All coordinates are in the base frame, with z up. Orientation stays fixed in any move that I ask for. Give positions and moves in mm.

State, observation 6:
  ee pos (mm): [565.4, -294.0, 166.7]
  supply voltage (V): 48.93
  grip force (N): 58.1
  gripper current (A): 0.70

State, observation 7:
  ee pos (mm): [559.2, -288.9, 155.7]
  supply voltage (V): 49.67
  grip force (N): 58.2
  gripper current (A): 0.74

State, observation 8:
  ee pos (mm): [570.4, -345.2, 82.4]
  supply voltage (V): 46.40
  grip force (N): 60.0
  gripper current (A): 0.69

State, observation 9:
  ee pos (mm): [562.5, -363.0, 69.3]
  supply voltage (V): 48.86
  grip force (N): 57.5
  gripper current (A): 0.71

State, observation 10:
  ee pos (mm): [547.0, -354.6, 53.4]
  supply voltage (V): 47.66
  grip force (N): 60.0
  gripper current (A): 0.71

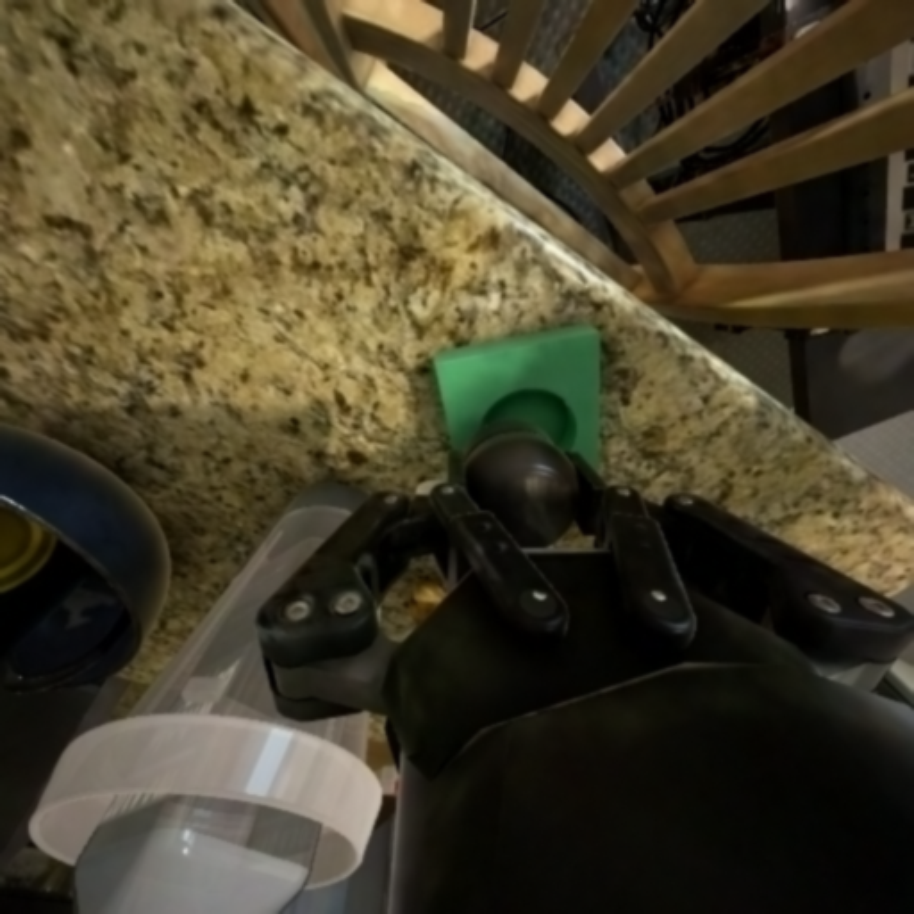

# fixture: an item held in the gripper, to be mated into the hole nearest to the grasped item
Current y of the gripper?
-354.6
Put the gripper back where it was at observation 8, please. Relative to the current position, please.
[23.4, 9.4, 29.0]
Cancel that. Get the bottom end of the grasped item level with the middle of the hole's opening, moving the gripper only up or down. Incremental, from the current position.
[0.0, 0.0, -20.7]
